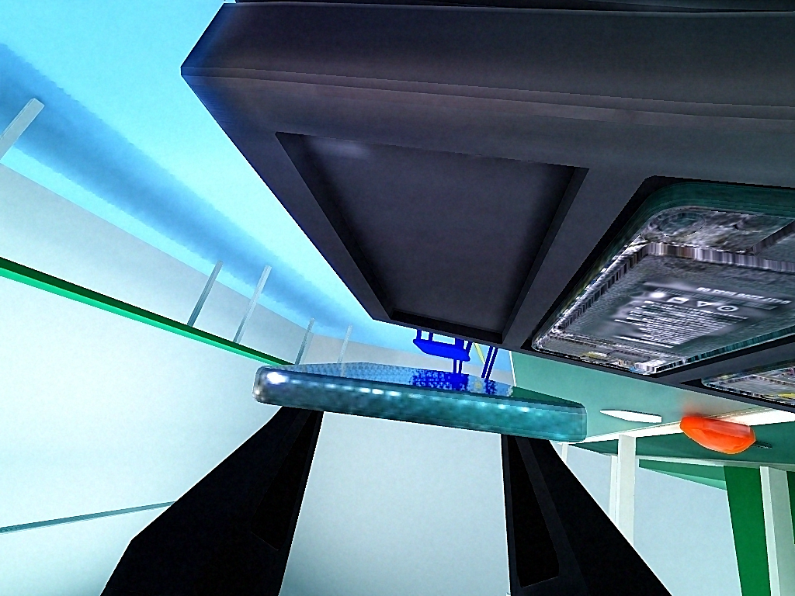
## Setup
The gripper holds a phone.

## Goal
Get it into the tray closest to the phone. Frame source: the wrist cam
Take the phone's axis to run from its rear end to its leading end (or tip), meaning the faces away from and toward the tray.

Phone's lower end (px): (415, 372)
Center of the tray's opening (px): (437, 282)
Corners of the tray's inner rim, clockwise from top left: (274, 132), (598, 152), (502, 343), (390, 320)
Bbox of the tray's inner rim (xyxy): [274, 132, 598, 343]
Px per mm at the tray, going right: 2.0
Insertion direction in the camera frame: [0.26, -0.91, 0.32]
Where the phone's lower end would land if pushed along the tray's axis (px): (437, 280)
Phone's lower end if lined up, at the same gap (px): (415, 373)
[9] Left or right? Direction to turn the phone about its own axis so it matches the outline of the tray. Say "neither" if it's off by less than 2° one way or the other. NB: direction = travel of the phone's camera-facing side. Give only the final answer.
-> Left
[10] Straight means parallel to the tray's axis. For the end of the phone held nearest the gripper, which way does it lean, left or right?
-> right
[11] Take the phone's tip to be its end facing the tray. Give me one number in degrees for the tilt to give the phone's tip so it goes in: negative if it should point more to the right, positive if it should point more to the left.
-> -8°
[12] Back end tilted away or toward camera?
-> away
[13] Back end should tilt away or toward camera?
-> toward
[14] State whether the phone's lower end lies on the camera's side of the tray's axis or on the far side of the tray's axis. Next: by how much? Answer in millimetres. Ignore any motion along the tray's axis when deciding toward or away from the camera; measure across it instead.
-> 3.7 mm to the camera's side
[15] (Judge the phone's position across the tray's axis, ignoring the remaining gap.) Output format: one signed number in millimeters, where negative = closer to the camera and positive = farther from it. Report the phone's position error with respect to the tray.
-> -3.7
